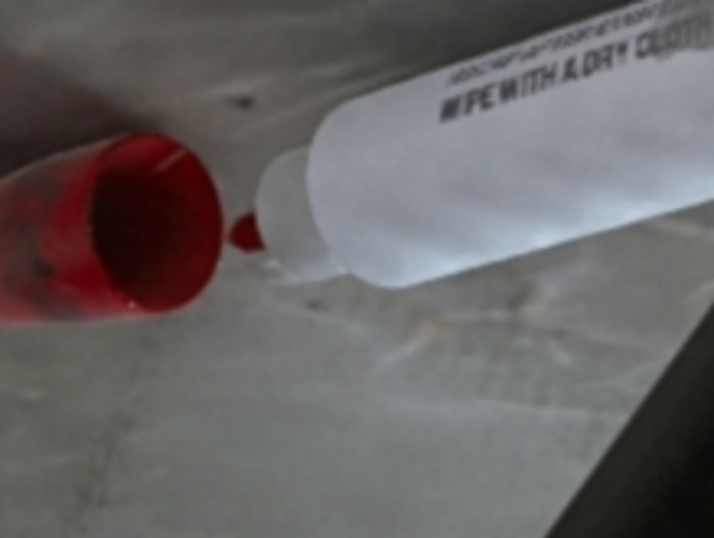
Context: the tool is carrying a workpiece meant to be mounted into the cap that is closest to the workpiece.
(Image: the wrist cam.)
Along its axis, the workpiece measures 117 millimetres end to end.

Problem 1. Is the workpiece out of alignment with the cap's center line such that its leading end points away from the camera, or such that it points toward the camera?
Away
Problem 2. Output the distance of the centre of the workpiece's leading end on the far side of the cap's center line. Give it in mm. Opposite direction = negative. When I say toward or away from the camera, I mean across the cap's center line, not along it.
-0.5
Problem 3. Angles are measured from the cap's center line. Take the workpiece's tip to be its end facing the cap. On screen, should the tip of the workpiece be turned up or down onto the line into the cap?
up
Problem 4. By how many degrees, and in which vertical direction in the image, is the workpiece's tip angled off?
4.3° down
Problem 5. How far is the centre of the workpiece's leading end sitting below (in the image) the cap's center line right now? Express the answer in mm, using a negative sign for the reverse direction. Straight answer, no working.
2.5
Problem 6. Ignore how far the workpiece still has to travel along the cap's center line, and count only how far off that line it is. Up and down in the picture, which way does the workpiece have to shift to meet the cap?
Up
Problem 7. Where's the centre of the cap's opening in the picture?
(157, 221)
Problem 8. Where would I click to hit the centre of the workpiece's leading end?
(229, 239)
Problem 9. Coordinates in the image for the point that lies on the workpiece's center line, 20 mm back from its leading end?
(433, 176)
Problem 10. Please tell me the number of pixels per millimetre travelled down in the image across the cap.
13.2
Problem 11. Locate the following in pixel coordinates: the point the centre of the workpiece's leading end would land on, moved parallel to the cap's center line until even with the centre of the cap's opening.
(158, 254)
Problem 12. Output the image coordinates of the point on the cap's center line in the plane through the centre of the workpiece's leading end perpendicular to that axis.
(228, 206)
